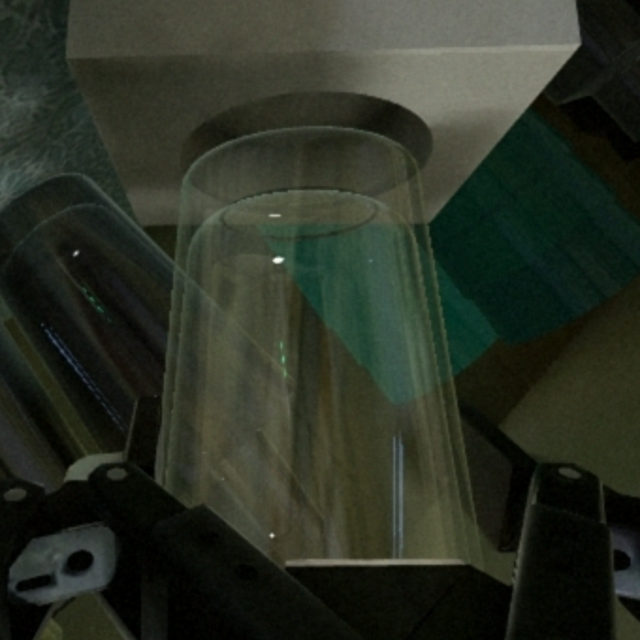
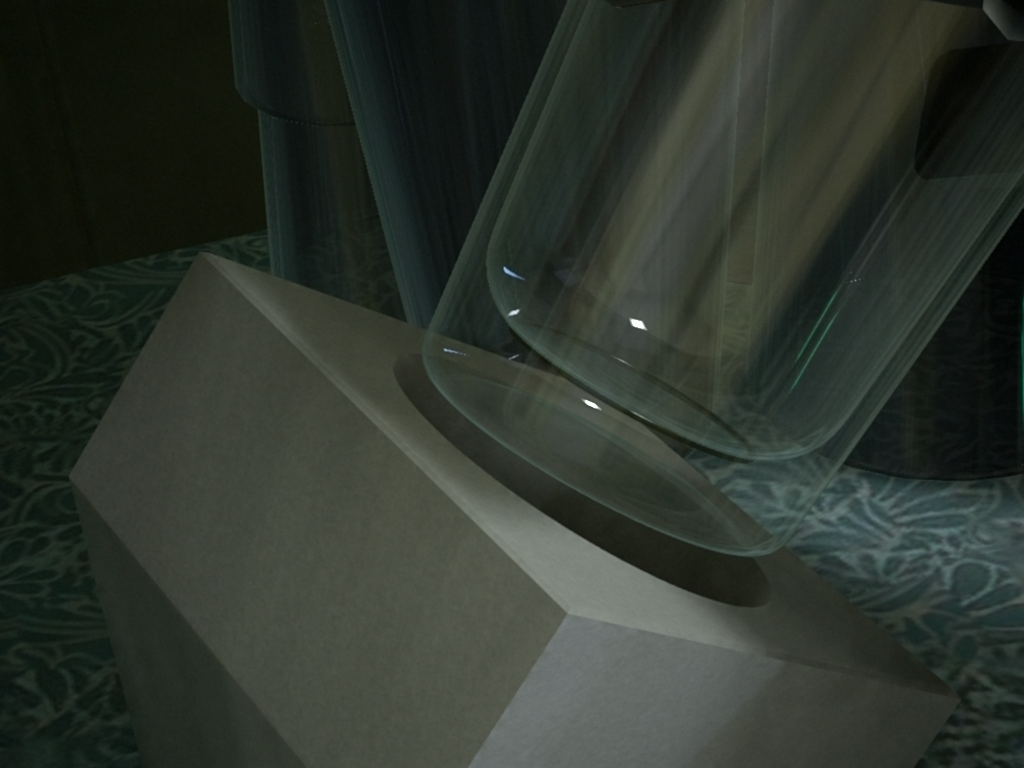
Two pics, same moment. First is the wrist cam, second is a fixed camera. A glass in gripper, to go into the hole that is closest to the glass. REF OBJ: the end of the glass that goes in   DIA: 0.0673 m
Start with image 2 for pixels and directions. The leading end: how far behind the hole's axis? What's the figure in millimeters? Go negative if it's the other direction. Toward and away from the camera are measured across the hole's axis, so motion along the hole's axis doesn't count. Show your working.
Image 2: leading end at [594, 459], hole at [583, 475]
Image 1: leading end at [295, 173], hole at [301, 163]
Let g be the gap along the axis, d the offset away from image 2's camera, and s the offset to the right in image 2
s ≈ 0.0 mm
In image 2 it looks 2.9 mm out along the axis: 0.98 g + 0.22 d = 2.9
In image 1 it looks -1.6 mm across the axis (right is positive): -0.86 d - 0.52 s = -1.6
Solving: g = 2.5 mm, d = 1.9 mm
Final answer: 1.9
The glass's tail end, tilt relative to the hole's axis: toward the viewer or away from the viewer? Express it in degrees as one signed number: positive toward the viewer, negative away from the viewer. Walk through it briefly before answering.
If it were straight, the glass would be seen about 78° from end-on
It's seen about 79° from end-on
Its tail end leans 79 - 78 = 1° away from the viewer, so its leading end points toward the viewer
Final answer: -1
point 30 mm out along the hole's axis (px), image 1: [303, 267]
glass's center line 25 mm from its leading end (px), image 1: [298, 261]
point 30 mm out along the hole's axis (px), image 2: [688, 311]
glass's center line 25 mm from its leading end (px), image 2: [671, 318]
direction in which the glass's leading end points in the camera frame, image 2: [-0.47, 0.87, 0.17]
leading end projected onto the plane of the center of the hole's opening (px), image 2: [585, 473]
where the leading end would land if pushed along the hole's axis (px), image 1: [295, 165]
